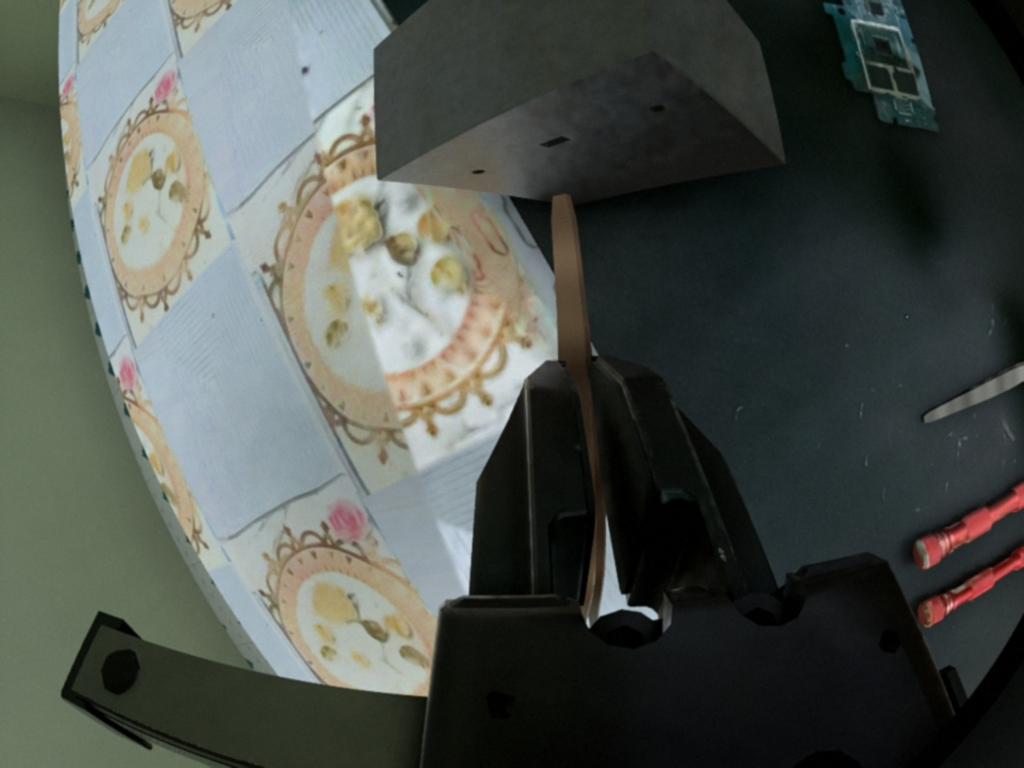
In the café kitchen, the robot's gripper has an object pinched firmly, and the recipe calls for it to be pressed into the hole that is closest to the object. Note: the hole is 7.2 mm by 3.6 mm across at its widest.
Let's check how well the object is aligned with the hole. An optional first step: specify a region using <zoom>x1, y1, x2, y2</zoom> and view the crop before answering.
<zoom>410, 80, 680, 350</zoom>
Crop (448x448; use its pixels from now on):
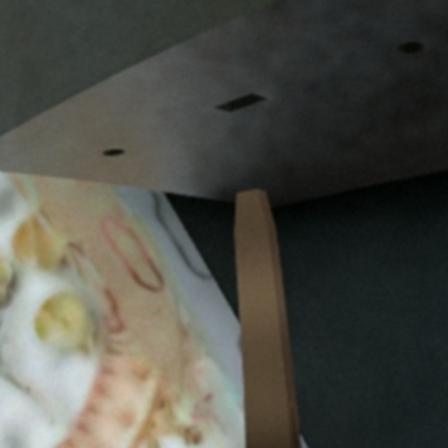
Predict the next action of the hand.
Turn the object 9.9° counterclockwise, as seen from its back end. Move the object 0.9 mm to the near side. Then push it straight in.
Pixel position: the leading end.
(251, 192)
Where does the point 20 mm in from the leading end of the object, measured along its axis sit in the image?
(264, 334)
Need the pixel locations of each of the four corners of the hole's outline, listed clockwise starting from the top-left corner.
(213, 107), (252, 93), (268, 98), (229, 112)
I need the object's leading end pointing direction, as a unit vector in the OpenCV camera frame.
[-0.09, -0.98, -0.17]
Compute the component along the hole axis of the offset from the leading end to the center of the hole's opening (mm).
13.1
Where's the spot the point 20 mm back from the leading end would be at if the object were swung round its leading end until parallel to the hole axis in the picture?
(264, 334)
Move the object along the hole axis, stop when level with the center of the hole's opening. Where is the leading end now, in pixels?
(241, 105)
